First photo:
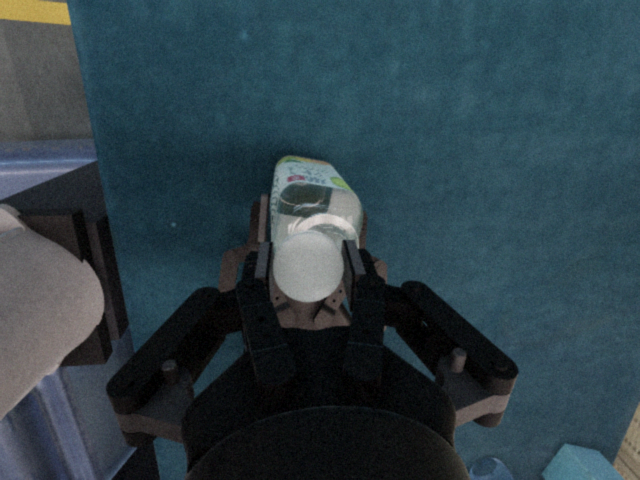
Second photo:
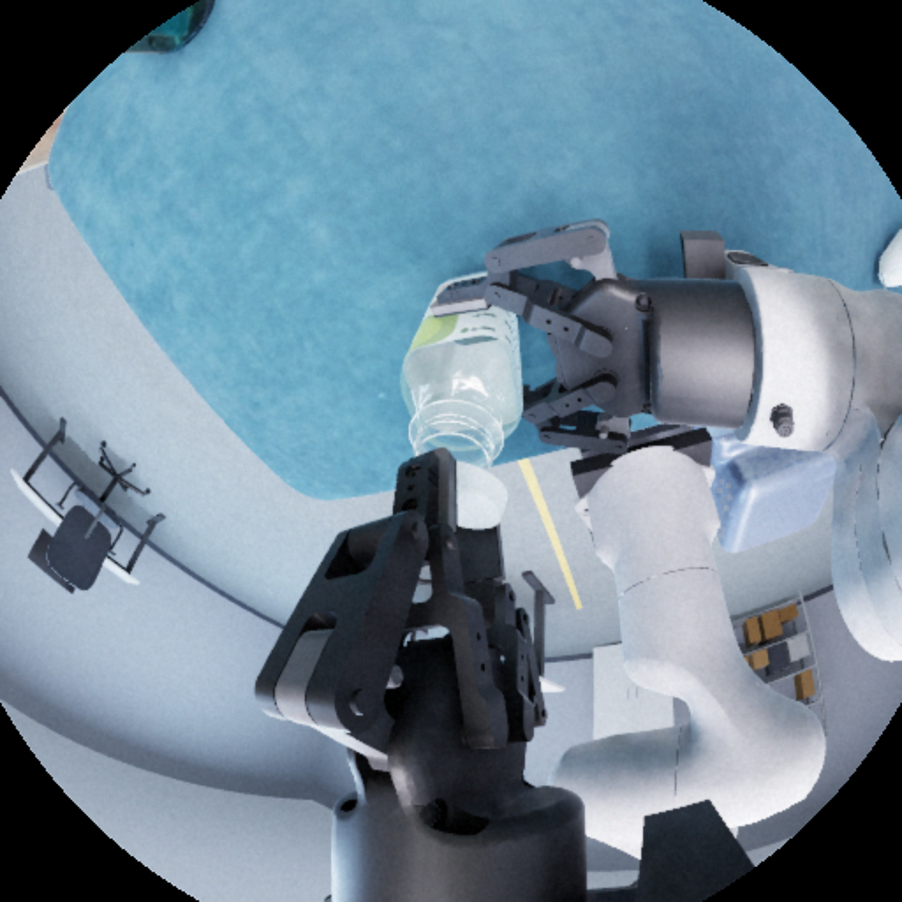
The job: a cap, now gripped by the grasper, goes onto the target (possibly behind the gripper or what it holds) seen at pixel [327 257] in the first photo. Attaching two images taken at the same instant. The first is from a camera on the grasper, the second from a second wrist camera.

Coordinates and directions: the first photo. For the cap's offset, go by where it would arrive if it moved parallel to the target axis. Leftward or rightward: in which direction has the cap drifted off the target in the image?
Leftward
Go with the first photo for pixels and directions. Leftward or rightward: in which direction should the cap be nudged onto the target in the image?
Rightward
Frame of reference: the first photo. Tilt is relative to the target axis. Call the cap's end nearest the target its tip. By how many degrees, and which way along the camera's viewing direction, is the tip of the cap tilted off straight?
15° away from the camera
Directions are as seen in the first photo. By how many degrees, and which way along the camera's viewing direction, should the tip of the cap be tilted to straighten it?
15° toward the camera
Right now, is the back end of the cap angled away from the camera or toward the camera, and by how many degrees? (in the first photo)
Toward the camera, 15 degrees
